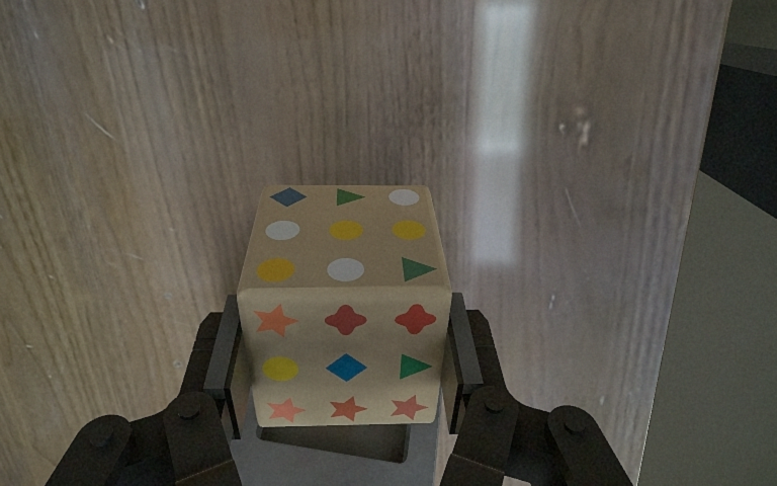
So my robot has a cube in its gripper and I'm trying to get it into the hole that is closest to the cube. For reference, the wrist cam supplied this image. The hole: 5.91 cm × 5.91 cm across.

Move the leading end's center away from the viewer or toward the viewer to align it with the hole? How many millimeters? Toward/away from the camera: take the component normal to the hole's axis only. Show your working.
Leading end at (347,360), hole at (344,376)
Gap along the axis ≈ 28.7 mm
Pushed straight in, it lands at (344,383)
Its miss has a component of 6.9 px toward the viewer
Scale that way ≈ 2.41 px/mm
Offset = 6.9 / 2.41 = 2.9 mm
Answer: 2.9 mm away

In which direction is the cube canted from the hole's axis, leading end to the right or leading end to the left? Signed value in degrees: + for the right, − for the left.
+5

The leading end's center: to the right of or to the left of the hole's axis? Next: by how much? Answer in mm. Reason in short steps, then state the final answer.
Leading end at (347,360), hole at (344,376)
Gap along the axis ≈ 28.7 mm
Pushed straight in, it lands at (344,383)
Its miss has a component of 1.3 px to the right
Scale that way ≈ 2.45 px/mm
Offset = 1.3 / 2.45 = 0.5 mm
Answer: 0.5 mm right

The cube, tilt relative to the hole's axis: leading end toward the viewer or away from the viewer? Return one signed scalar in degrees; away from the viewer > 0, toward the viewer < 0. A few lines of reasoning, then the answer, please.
Leading end at (347,360)
50 mm back along its center line: (346,250)
If it were straight, that would be at (354,302)
The difference has a component of 57.2 px away from the viewer
At about 2.97 px/mm, that's 57.2 / 2.97 = 19.3 mm
Its tail end leans asin(19.3 / 50) = 23° that way, so its leading end points toward the viewer
Answer: -23

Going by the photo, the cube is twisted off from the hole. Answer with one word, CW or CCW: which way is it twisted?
CCW

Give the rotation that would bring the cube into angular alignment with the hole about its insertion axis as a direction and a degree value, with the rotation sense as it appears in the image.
clockwise 10 deg
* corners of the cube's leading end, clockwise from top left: (277,307), (417,306), (434,425), (258,429)
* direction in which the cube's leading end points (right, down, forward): [-0.04, 0.81, 0.59]
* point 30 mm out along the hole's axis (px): (347,351)
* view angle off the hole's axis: 17 degrees
